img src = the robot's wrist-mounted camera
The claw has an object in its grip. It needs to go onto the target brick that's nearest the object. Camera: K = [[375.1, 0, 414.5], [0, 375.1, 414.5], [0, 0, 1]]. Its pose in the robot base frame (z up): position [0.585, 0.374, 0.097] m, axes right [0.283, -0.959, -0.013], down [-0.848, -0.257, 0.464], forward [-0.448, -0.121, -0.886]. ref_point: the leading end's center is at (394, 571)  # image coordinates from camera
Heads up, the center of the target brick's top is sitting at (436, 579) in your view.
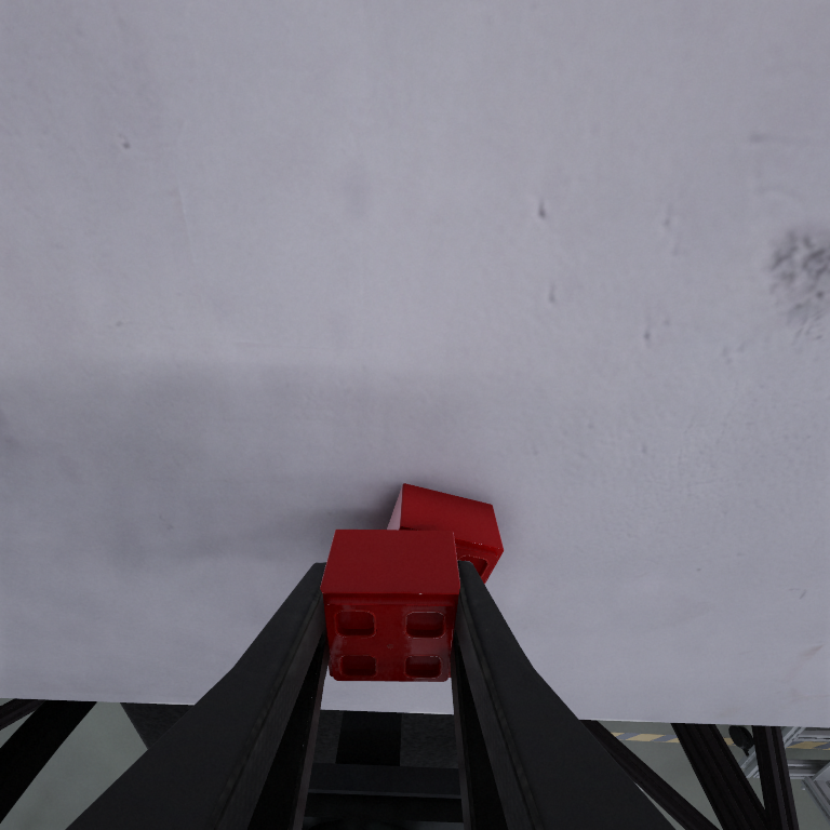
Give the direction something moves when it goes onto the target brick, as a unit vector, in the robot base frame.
[0.00, 0.00, -1.00]

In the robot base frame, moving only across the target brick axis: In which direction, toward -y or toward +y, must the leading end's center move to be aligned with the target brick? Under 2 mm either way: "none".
-y

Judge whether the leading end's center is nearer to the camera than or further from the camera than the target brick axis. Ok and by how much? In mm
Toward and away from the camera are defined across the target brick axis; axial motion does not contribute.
Nearer, 6.9 mm

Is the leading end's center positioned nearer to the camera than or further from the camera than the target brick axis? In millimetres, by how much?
Nearer, 6.9 mm

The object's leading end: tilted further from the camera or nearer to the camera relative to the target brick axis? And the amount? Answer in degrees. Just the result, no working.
Further, 1 degree

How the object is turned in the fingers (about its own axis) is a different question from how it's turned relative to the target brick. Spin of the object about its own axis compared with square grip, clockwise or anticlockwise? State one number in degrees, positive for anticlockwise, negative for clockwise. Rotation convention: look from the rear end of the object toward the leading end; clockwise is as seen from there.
1

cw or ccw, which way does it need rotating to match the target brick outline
cw

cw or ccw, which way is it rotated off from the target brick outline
ccw

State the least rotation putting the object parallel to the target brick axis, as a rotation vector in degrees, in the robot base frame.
[0, -1, 0]

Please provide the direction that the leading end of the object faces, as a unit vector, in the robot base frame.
[-0.03, 0.01, -1.00]

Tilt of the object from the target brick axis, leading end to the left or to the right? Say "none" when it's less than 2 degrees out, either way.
none
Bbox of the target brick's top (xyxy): [378, 535, 500, 618]
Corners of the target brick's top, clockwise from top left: (403, 535), (500, 557), (465, 618), (378, 600)
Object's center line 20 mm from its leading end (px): (390, 642)
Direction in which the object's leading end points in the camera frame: [0.00, -0.44, 0.90]
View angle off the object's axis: 49 degrees
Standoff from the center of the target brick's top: 3.1 mm
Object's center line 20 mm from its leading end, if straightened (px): (389, 643)
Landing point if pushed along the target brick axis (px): (395, 562)
